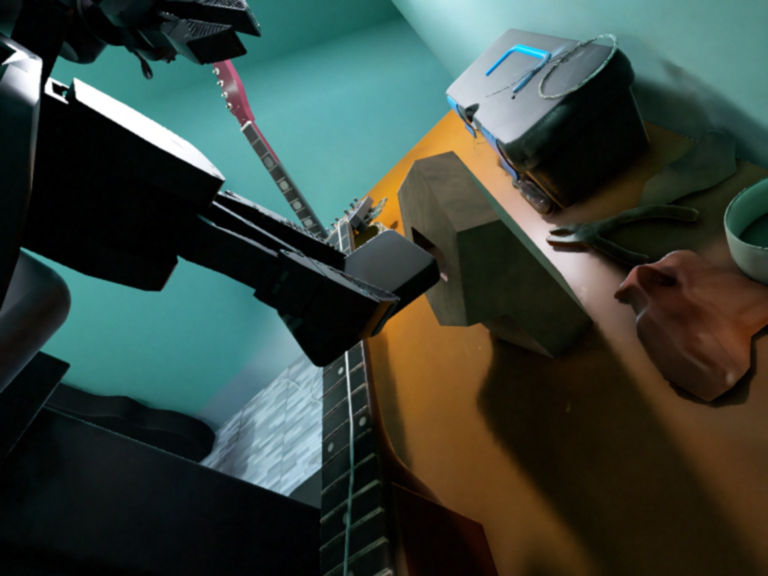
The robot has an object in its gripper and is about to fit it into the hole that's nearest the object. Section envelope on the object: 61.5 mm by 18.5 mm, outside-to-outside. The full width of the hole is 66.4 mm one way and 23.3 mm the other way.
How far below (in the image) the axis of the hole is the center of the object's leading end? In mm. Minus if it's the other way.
-3.6
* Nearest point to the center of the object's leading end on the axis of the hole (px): [414, 255]
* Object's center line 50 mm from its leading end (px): [360, 290]
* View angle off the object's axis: 71°
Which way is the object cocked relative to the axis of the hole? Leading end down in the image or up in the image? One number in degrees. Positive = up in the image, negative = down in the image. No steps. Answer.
+18
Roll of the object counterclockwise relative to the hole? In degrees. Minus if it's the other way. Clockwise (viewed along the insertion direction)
-13
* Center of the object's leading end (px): [416, 250]
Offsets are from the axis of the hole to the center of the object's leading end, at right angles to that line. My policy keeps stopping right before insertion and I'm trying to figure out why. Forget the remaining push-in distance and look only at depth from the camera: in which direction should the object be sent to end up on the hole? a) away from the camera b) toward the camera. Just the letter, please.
a
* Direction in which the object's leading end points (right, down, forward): [0.79, -0.58, 0.22]
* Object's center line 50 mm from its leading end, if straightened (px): [350, 270]
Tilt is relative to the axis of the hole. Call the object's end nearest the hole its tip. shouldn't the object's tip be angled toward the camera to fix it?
yes
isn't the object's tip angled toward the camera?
no
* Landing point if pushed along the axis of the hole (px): [429, 246]
